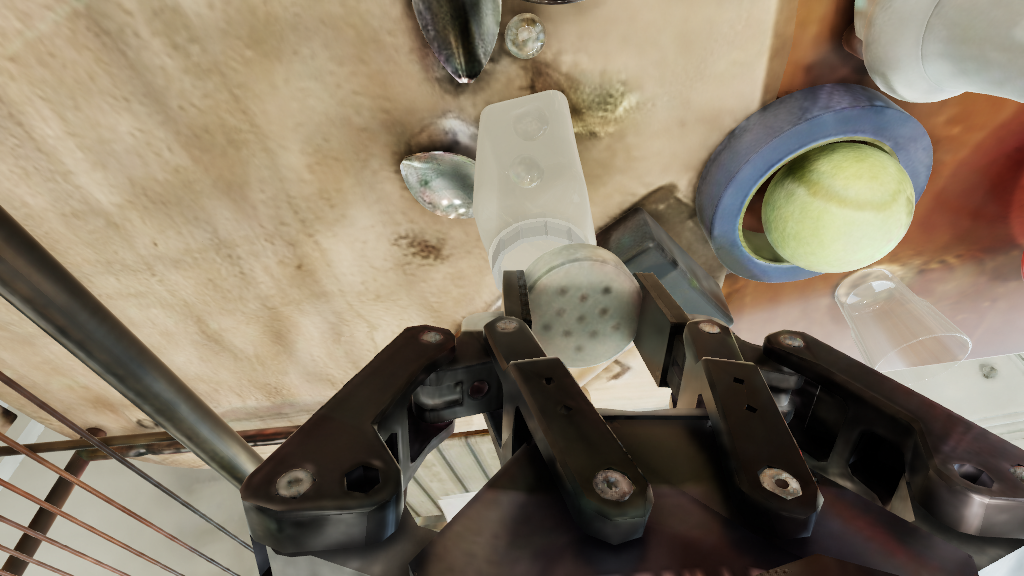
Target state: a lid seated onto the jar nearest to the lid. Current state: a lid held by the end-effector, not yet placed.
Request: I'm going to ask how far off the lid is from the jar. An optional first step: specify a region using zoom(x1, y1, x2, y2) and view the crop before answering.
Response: zoom(410, 150, 680, 420)
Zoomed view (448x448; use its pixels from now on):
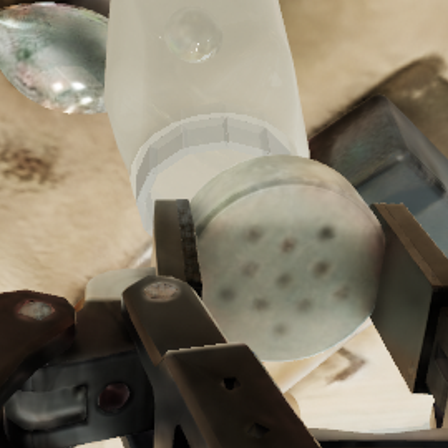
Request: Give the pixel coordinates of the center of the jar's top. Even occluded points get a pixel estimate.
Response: (217, 205)
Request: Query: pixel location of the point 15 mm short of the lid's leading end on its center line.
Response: (284, 275)
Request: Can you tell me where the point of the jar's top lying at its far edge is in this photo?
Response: (226, 260)
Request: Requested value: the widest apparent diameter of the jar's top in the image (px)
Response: 162 px
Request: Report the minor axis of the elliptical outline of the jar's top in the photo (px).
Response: 117 px
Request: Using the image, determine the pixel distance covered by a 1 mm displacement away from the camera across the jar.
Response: 3.4
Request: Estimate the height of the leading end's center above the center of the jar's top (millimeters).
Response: 9.8 mm
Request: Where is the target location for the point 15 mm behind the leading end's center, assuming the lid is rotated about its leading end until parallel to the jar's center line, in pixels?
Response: (279, 297)
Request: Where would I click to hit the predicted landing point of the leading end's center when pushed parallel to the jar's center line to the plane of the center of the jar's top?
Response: (266, 211)
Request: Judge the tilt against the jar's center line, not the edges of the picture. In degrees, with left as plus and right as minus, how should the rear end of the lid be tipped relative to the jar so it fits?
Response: +5°
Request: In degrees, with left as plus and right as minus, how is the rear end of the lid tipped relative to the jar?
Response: -5°
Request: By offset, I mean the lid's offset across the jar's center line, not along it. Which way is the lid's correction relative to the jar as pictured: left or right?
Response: Left
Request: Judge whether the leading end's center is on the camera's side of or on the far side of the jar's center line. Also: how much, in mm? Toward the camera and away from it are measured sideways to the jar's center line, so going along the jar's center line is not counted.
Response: Far side, 3.6 mm
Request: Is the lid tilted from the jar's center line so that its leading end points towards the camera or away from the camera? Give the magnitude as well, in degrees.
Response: Away, 21 degrees
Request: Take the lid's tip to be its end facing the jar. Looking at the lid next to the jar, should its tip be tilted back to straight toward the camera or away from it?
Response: Its tip should be tilted back toward the camera.
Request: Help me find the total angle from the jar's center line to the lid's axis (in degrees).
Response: 21 degrees
